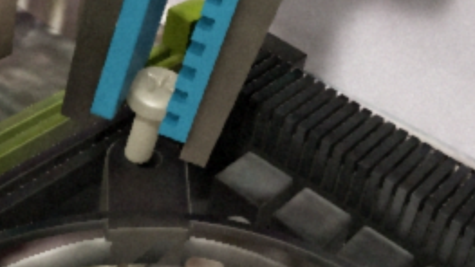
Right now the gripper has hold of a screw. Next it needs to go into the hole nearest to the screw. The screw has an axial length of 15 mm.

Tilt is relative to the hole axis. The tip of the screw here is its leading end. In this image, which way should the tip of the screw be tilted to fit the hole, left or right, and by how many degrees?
Right, 5.4 degrees

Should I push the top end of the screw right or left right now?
Left

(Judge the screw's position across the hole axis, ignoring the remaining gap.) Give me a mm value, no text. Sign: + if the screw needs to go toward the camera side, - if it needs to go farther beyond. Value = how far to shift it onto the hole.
-1.3

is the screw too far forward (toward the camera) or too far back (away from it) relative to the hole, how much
too far forward, 1.3 mm

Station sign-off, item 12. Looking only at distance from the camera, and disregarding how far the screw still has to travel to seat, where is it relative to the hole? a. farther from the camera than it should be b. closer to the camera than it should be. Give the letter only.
b

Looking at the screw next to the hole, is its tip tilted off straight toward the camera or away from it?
Its tip is tilted off away from the camera.

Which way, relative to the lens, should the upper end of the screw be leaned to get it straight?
Away from the lens

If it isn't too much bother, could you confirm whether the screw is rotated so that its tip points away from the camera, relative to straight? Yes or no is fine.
Yes

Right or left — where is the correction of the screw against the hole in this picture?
Right
